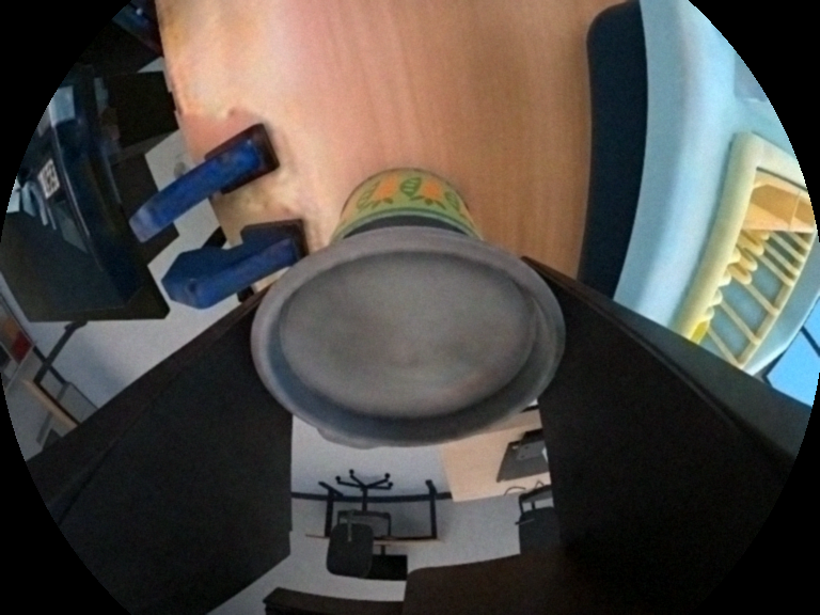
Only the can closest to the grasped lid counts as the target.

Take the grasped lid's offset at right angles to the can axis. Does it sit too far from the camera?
No.
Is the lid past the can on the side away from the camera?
No
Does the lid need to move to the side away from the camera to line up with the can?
Yes
